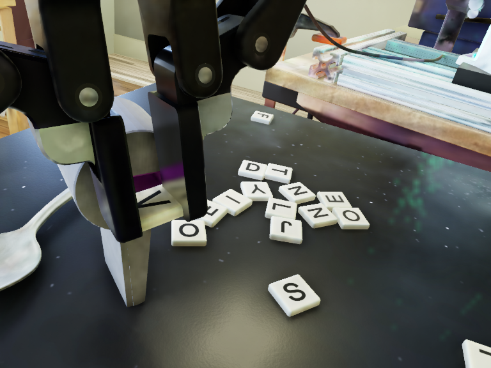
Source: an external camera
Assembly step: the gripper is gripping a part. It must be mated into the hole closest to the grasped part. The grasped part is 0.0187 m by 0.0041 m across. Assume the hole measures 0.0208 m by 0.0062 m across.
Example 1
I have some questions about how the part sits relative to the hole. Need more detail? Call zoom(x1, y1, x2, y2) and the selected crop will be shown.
zoom(70, 140, 180, 250)
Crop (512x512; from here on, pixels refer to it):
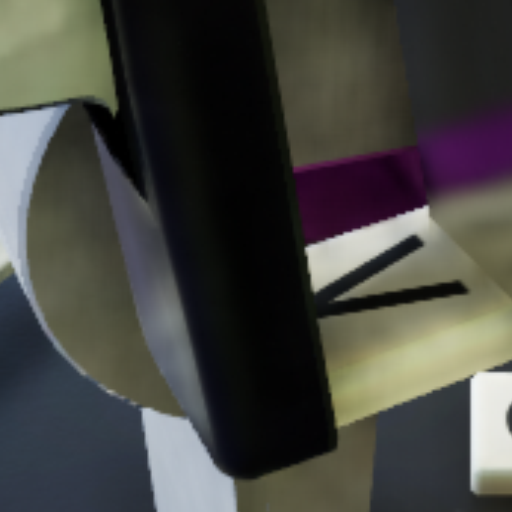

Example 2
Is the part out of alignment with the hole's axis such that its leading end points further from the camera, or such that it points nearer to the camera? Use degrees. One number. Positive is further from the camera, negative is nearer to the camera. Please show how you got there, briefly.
If it were straight, the part would be seen about 39° from end-on
It's seen about 31° from end-on
Its back end leans 39 - 31 = 8° nearer to the camera, so its leading end points further from the camera
Answer: +8

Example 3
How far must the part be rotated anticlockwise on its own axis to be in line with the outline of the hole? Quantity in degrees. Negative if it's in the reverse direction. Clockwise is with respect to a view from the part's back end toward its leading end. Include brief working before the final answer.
Across its leading end, its midline runs from [207, 302] to [447, 219]
Matched to the hole, that would run from [204, 285] to [449, 236]
So it's rolled about 9° anticlockwise
Answer: -9

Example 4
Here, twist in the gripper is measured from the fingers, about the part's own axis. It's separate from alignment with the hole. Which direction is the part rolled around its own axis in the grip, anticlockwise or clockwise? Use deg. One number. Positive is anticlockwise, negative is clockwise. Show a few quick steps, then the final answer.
Across its leading end, its midline runs from [207, 302] to [447, 219]
Square in the fingers, that would run from [206, 297] to [448, 224]
So it's rolled about 3° anticlockwise
Answer: +3

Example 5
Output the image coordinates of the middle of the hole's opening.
[304, 205]

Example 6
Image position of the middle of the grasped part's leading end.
[330, 260]

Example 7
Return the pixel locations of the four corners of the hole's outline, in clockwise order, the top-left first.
[165, 195], [431, 147], [429, 213], [169, 266]

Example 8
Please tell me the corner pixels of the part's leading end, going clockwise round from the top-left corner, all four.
[200, 278], [442, 196], [451, 243], [214, 326]

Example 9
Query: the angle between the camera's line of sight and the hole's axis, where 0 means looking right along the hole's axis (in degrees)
37°

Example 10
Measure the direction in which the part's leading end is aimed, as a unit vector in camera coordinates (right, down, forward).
[-0.53, -0.38, 0.76]

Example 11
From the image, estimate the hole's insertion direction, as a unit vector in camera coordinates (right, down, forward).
[-0.54, -0.50, 0.68]

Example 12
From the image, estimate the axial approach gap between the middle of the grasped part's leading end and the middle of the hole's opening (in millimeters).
7.0 mm

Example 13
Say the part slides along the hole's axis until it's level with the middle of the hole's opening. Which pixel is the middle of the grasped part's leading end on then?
[298, 212]

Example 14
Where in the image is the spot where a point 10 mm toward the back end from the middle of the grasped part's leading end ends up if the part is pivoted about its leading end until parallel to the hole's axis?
[381, 334]

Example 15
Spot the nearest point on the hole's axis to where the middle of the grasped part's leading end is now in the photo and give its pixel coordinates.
[337, 252]

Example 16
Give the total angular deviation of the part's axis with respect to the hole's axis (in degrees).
8°
